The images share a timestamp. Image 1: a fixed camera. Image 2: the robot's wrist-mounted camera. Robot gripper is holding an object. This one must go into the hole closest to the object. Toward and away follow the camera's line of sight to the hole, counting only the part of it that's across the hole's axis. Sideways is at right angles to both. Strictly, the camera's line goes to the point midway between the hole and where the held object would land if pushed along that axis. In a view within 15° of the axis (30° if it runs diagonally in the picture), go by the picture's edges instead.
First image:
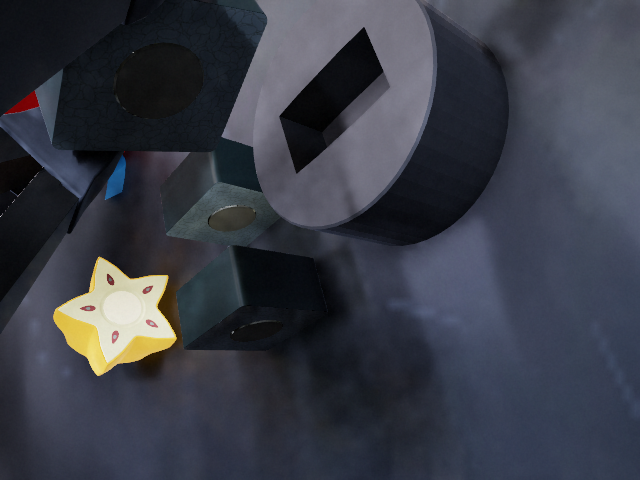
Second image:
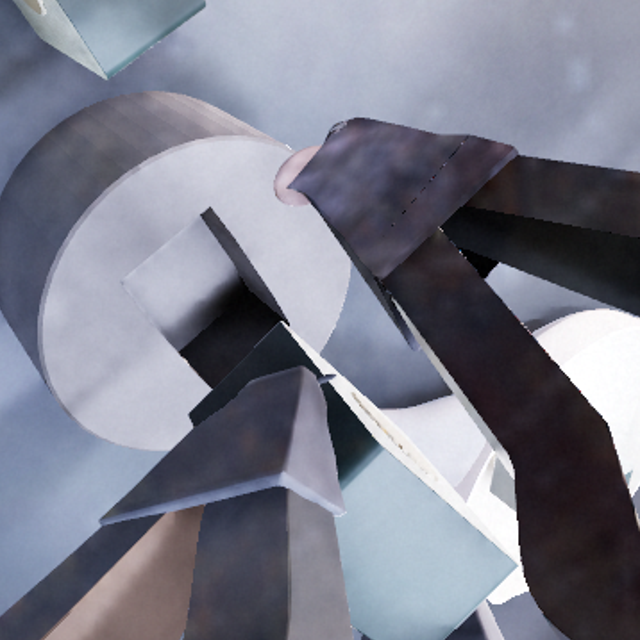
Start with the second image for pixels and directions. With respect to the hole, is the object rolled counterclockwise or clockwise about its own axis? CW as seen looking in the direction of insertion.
Counterclockwise

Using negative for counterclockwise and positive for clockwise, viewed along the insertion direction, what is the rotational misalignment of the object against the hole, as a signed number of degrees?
-10.0°

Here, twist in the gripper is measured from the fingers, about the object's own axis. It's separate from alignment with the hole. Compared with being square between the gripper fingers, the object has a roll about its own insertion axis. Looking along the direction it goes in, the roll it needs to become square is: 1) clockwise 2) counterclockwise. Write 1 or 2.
1

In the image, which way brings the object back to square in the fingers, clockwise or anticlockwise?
clockwise

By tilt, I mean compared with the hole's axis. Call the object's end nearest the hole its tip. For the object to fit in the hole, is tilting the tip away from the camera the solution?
No

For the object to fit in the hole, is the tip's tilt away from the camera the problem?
Yes

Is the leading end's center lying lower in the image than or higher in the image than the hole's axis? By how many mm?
4.2 mm lower

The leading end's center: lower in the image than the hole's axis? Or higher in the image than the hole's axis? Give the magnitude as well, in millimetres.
4.2 mm lower
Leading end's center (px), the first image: (223,61)
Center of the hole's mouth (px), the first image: (329,103)
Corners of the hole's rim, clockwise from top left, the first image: (363,25), (391,88), (296,175), (278,115)
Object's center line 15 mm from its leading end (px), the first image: (160,53)
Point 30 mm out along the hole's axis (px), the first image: (241,65)
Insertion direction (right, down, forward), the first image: [0.72, 0.14, 0.68]
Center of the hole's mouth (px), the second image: (212,305)
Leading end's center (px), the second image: (302,422)
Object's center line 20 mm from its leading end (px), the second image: (349,491)
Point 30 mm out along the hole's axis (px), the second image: (292,379)
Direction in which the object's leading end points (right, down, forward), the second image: [-0.35, -0.36, 0.86]
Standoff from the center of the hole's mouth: 37.2 mm
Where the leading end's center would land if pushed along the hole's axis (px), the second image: (202,323)
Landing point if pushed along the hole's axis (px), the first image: (337,109)
